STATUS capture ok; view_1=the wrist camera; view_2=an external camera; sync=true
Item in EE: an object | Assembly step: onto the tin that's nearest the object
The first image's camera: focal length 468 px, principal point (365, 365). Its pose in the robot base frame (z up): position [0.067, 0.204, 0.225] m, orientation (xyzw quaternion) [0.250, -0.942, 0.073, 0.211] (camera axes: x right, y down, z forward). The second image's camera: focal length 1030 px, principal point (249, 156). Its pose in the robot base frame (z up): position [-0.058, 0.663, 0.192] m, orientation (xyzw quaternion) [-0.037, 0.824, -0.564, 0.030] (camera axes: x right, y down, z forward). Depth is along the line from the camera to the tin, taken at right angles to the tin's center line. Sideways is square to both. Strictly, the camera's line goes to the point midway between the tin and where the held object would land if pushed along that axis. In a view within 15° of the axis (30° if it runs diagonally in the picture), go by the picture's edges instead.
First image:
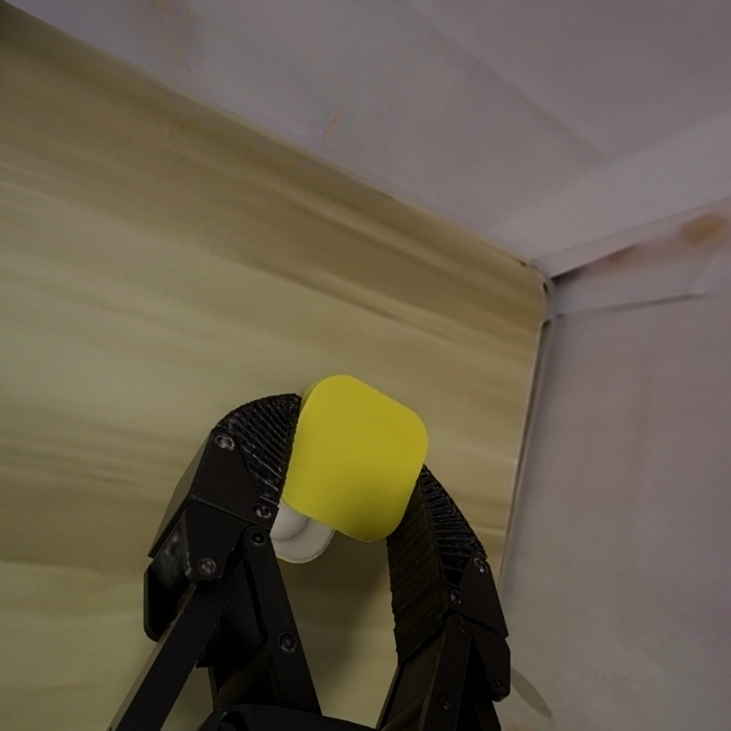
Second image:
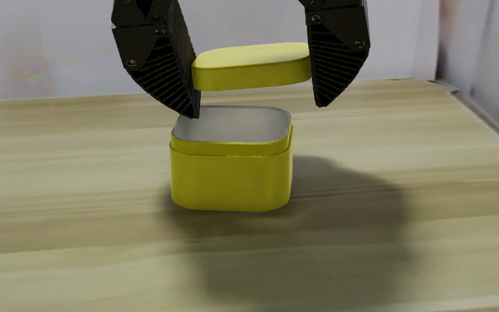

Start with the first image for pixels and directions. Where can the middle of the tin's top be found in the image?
(292, 490)
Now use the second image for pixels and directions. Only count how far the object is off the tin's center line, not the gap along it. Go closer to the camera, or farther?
Closer.
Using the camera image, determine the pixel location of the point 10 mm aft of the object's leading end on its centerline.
(252, 56)
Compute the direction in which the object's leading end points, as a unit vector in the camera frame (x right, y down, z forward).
[0.10, 0.96, 0.26]
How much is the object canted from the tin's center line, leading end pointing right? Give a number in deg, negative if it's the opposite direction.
5
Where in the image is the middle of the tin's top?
(232, 122)
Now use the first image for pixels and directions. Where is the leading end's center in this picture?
(347, 456)
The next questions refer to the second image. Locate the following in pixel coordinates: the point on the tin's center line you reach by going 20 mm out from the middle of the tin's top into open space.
(231, 81)
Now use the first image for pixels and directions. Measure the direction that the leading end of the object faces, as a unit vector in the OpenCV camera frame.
[-0.39, 0.17, 0.90]
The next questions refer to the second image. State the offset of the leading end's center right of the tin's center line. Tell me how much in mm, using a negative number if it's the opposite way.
10.8
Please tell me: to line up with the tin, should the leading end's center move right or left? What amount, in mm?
left, 10.8 mm
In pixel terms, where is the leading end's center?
(254, 76)
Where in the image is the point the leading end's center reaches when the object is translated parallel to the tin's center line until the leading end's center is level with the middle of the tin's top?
(255, 108)
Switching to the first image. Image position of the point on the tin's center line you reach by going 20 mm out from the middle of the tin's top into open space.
(307, 501)
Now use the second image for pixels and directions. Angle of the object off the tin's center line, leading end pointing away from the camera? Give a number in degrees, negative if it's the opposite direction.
-6
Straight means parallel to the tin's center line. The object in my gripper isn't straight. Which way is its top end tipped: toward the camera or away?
Away from the camera.
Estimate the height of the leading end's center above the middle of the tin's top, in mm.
15.8 mm
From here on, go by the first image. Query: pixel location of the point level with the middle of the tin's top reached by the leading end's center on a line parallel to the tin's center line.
(332, 451)
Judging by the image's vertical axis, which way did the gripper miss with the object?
Up
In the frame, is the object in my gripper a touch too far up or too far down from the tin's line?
up
